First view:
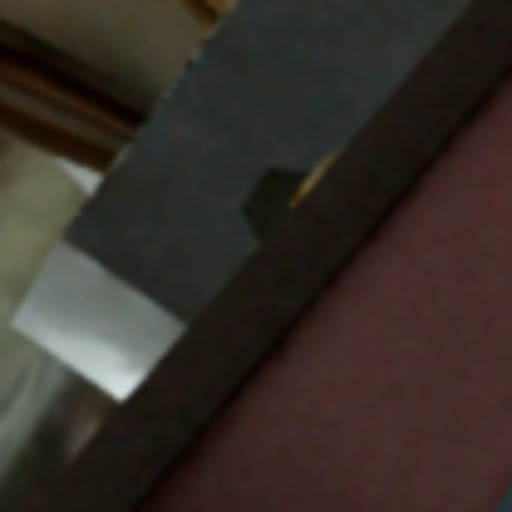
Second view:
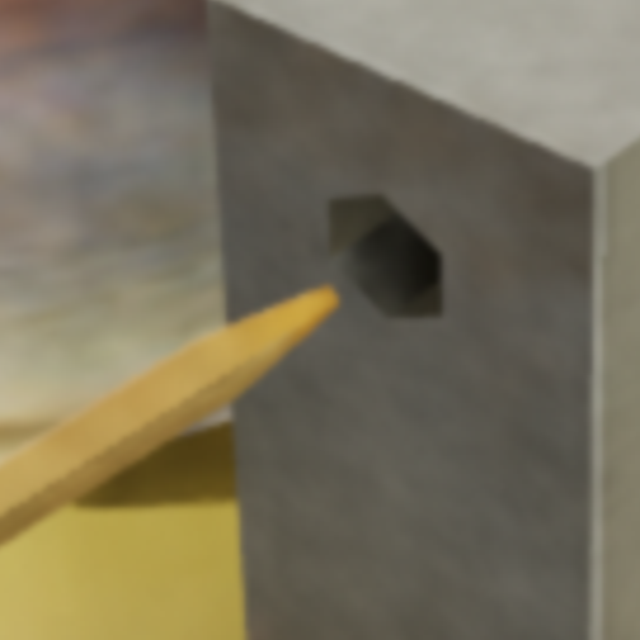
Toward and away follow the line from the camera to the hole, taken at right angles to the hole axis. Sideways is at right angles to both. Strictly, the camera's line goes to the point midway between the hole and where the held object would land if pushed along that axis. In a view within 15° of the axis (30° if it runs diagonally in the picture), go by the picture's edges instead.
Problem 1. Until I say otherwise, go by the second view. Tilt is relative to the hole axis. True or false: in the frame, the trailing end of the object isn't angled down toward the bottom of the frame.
True
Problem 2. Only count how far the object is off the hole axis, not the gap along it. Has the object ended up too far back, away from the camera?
No
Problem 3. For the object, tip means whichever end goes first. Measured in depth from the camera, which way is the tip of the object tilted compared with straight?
Toward the camera
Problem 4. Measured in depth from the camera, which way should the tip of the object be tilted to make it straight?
Away from the camera
